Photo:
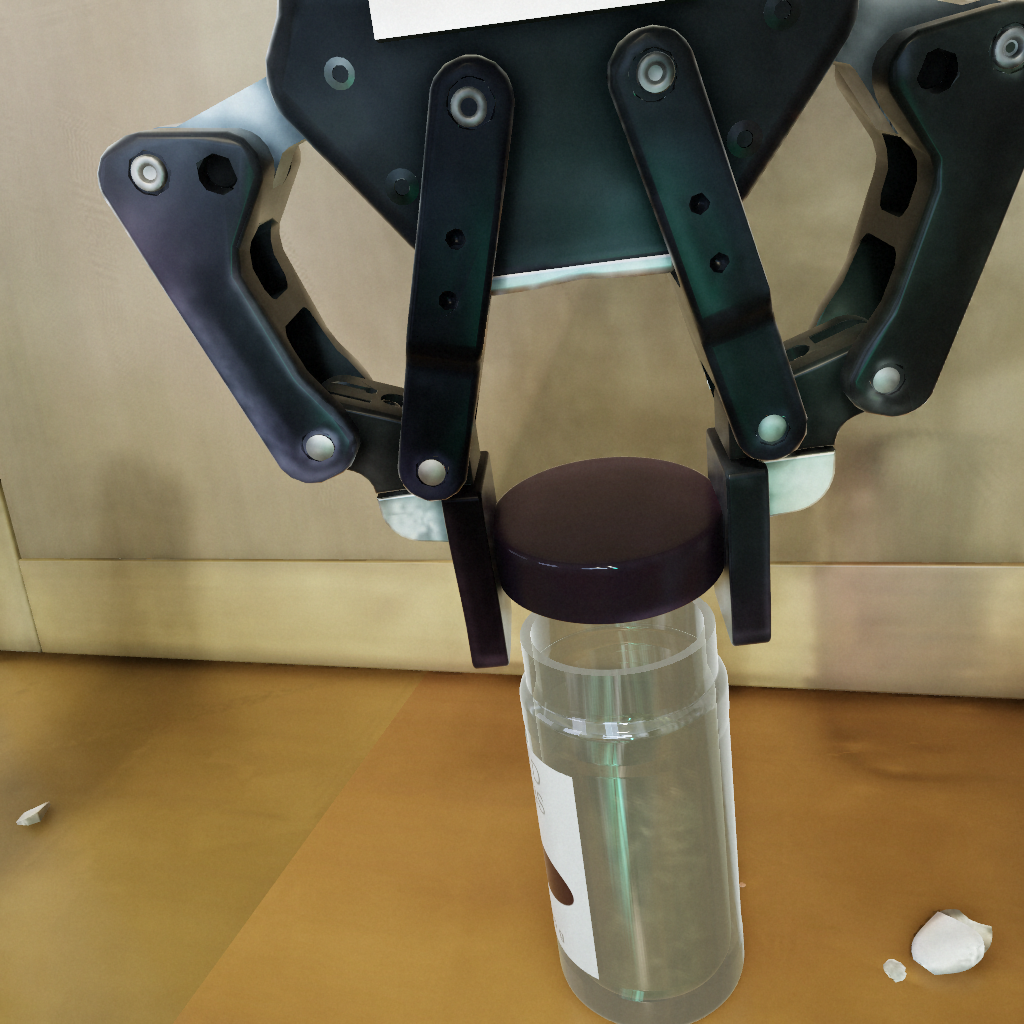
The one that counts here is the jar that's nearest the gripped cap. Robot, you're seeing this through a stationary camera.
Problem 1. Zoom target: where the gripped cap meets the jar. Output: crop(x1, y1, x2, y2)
crop(430, 370, 780, 720)
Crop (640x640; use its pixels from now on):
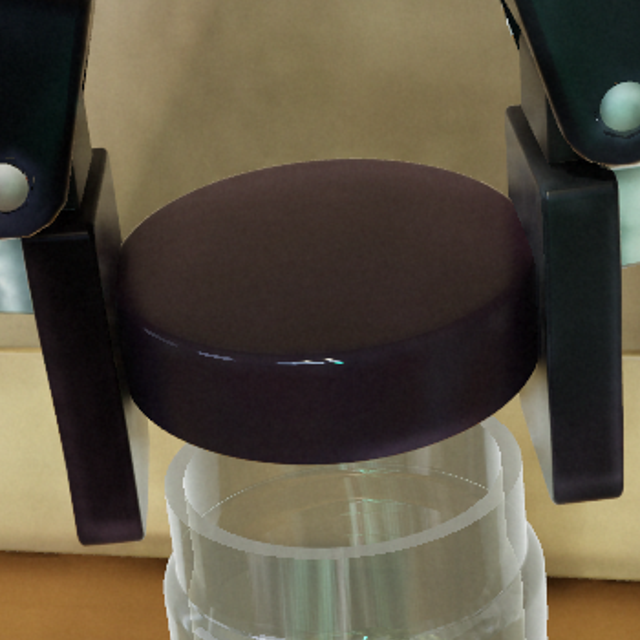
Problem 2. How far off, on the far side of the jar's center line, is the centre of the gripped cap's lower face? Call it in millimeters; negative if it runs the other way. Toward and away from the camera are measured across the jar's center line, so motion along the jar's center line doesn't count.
+1.8
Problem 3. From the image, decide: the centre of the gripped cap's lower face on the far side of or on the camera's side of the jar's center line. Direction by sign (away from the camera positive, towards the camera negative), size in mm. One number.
+1.8
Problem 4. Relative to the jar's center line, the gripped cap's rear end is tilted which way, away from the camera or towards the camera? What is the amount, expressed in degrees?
7.0 degrees towards
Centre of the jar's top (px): [340, 465]
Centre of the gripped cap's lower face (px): [328, 346]
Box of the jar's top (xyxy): [163, 386, 521, 559]
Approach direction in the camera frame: [0.13, 0.93, 0.35]
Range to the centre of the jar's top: 18.3 cm
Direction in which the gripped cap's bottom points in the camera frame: [0.13, 0.88, 0.46]
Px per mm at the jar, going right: 9.3
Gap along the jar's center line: 13.3 mm
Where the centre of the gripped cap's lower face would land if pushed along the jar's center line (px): [340, 457]
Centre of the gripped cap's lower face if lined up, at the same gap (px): [328, 353]
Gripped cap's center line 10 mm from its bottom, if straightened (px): [319, 259]
